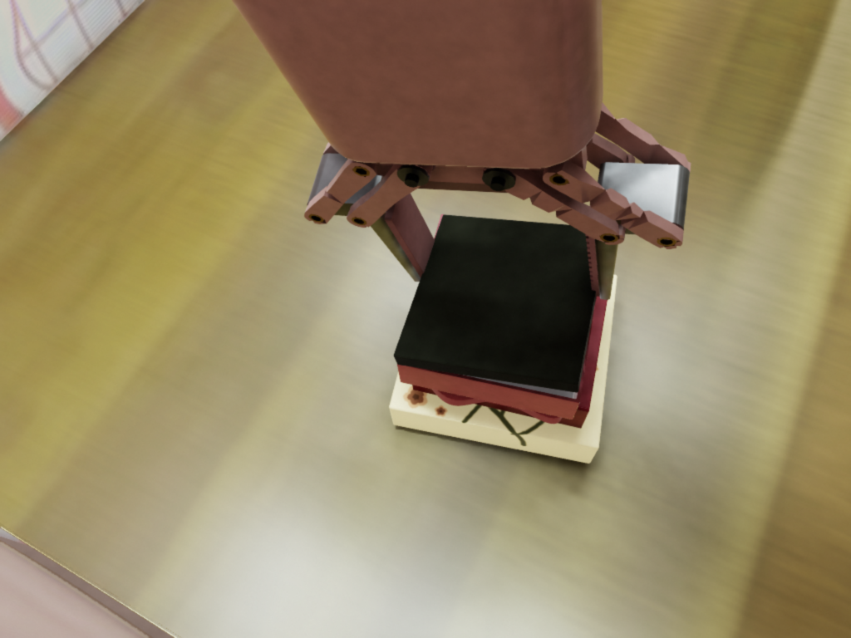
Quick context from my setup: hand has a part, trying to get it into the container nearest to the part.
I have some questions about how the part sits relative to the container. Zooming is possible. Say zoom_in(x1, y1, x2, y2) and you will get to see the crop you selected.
zoom_in(330, 140, 660, 470)
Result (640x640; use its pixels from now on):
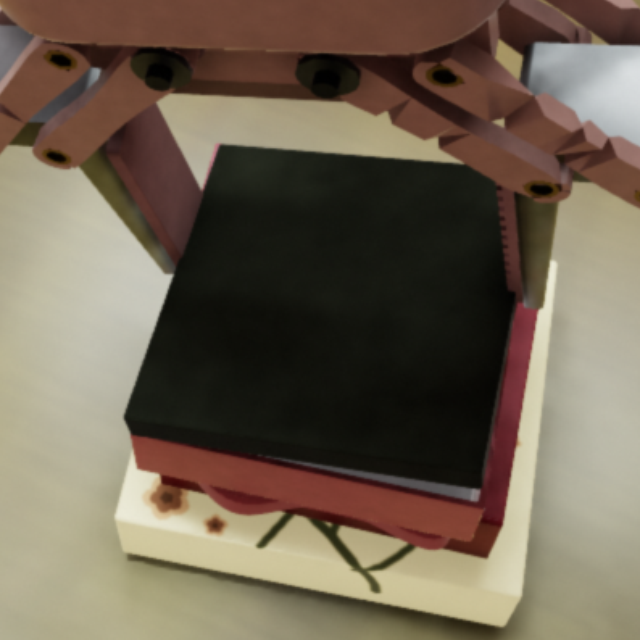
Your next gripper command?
Tilt the part's upper end 9° to the right and 5° nearer to the camera, pivoting on its leading end. Move the part 7.8 mm further from the camera. Then push it straight in.
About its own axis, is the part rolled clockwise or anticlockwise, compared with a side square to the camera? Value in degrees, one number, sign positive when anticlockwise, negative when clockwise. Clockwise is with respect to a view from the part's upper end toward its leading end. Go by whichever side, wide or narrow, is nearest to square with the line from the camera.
-20
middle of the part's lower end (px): (339, 310)
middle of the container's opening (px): (339, 311)
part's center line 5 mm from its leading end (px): (337, 297)
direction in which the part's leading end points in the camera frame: [0.19, 0.56, 0.81]
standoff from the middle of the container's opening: 13.9 mm
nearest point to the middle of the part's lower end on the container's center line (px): (343, 281)
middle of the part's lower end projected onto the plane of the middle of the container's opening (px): (336, 339)
